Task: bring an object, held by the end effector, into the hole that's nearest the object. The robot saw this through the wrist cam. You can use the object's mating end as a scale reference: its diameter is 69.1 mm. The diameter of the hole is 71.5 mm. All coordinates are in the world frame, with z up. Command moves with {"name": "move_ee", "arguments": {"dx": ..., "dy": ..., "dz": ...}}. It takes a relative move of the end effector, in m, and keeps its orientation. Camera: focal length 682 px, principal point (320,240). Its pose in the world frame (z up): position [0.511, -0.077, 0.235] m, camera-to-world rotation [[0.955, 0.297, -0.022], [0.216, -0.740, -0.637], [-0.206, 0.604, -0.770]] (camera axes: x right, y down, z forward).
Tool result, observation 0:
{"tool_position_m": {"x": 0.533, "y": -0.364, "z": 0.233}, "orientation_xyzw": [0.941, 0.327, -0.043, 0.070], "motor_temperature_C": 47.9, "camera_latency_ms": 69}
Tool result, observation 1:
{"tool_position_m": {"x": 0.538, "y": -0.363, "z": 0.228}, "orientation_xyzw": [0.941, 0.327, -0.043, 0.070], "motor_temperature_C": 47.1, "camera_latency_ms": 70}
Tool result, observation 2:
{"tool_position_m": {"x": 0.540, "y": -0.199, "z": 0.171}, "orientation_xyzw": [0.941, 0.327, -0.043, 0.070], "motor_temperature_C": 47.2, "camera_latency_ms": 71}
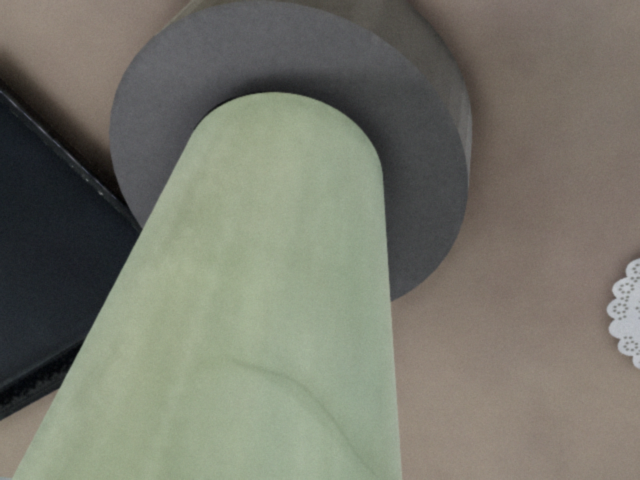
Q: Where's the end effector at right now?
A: {"x": 0.540, "y": -0.199, "z": 0.171}
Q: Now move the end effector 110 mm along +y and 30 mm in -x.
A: {"name": "move_ee", "arguments": {"dx": -0.030, "dy": 0.110, "dz": 0.000}}
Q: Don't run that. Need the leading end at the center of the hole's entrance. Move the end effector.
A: {"name": "move_ee", "arguments": {"dx": -0.001, "dy": -0.010, "dz": -0.006}}
